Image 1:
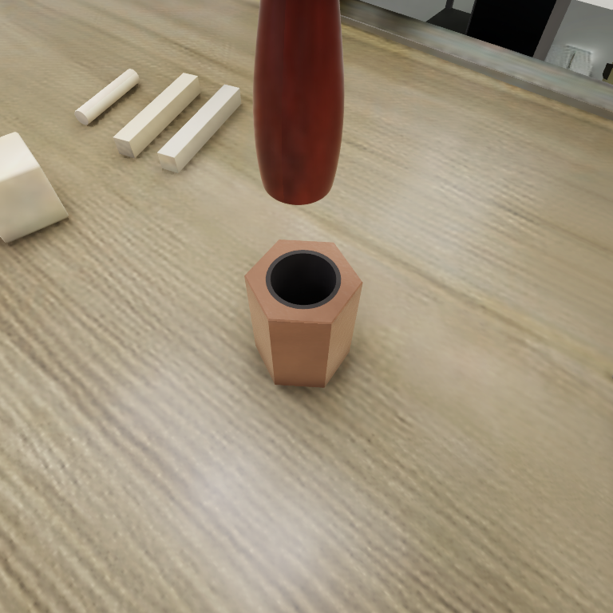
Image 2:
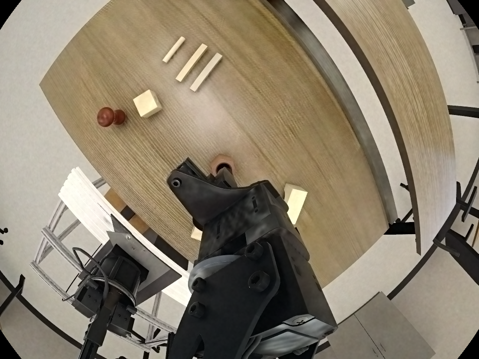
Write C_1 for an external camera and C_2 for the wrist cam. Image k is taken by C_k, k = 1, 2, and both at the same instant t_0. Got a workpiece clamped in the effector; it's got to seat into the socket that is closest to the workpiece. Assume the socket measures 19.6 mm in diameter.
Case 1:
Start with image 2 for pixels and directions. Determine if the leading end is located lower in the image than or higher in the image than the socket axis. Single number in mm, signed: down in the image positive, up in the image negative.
-3.0
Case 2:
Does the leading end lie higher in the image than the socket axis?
Yes
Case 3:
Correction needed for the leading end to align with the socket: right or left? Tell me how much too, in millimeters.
Right, 1.0 mm
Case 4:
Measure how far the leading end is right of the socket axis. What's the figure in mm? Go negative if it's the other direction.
-1.0
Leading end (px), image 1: (297, 182)
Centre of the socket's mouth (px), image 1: (303, 278)
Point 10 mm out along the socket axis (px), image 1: (303, 255)
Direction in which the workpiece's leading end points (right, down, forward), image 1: [-0.03, 0.56, 0.83]
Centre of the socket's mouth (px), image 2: (223, 170)
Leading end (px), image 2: (224, 174)
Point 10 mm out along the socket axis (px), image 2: (224, 172)
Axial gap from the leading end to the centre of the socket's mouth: 33.3 mm
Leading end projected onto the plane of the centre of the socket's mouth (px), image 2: (223, 168)
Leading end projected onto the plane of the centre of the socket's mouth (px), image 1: (297, 271)
